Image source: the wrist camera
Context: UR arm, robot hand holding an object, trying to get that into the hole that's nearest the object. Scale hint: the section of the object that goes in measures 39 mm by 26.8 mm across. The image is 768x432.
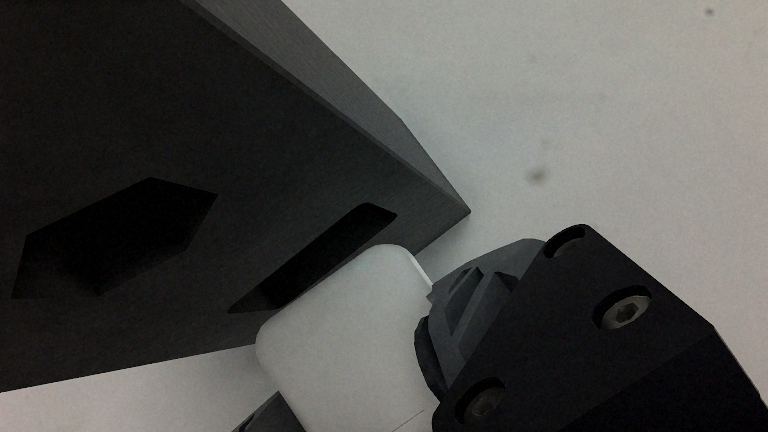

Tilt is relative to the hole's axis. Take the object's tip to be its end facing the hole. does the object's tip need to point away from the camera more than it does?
yes
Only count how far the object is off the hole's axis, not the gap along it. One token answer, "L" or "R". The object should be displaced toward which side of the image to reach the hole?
R
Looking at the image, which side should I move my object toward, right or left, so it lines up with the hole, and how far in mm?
Right, 0.9 mm
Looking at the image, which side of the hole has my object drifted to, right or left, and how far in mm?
Left, 0.9 mm
